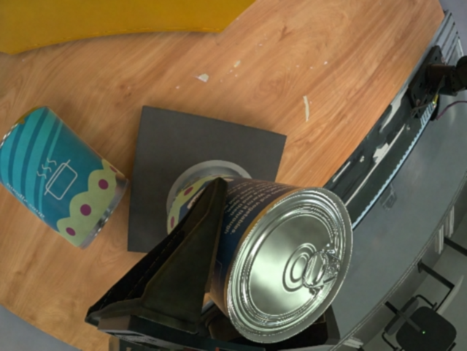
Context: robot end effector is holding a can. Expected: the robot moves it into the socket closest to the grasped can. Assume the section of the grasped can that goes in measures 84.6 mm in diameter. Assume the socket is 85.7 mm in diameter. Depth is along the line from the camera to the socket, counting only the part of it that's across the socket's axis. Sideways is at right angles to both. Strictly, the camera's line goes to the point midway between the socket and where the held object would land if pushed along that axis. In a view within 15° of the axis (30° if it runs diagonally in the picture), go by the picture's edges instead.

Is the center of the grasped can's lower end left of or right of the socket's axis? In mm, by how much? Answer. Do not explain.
left, 7.5 mm
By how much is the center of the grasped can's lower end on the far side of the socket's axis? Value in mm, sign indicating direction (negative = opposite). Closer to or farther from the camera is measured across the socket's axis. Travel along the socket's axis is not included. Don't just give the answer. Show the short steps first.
Leading end at [213, 221], socket at [214, 206]
Gap along the axis ≈ 36.9 mm
Pushed straight in, it lands at [204, 204]
Its miss has a component of 6.3 px closer to the camera
Scale that way ≈ 0.86 px/mm
Offset = 6.3 / 0.86 = 7.3 mm
Final answer: -7.3
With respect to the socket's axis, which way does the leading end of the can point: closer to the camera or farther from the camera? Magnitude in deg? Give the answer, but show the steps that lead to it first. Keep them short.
Leading end at [213, 221]
50 mm back along its center line: [242, 238]
If it were straight, that would be at [230, 254]
The difference has a component of 6.4 px closer to the camera
At about 1.09 px/mm, that's 6.4 / 1.09 = 5.9 mm
Its rear end leans asin(5.9 / 50) = 7° that way, so its leading end points farther from the camera
Final answer: farther, 7 degrees
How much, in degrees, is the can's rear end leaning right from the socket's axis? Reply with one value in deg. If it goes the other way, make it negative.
15
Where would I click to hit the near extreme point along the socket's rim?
[195, 171]
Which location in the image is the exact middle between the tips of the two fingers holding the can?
[258, 228]
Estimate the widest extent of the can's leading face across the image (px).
94 px
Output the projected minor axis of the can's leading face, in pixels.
83 px
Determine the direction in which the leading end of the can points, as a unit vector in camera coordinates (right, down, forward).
[-0.48, -0.07, 0.88]
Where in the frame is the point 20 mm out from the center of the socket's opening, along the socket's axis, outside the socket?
[219, 215]
